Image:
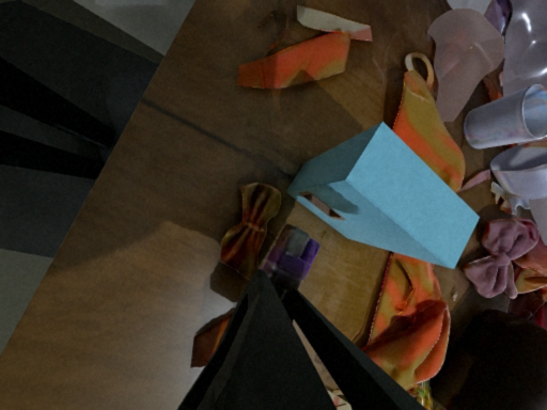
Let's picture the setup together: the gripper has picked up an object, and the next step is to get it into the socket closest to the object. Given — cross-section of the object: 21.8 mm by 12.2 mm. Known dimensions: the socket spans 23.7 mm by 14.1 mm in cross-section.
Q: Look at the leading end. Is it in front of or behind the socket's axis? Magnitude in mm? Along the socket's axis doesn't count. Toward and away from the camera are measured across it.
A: Unclear from this view: probably between 13 mm in front and 3 mm in front. A closer look or another angle would help.

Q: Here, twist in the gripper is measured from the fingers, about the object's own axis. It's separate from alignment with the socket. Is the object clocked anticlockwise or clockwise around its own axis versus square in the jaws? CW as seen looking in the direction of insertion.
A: Clockwise

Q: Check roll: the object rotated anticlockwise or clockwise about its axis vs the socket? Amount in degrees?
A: 12° clockwise
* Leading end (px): (304, 232)
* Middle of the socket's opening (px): (321, 206)
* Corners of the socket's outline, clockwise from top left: (301, 195), (311, 194), (342, 217), (329, 216)
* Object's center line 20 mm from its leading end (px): (287, 264)
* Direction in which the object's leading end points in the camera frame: [0.49, -0.86, 0.14]
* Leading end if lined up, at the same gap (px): (304, 233)
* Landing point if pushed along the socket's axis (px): (322, 204)
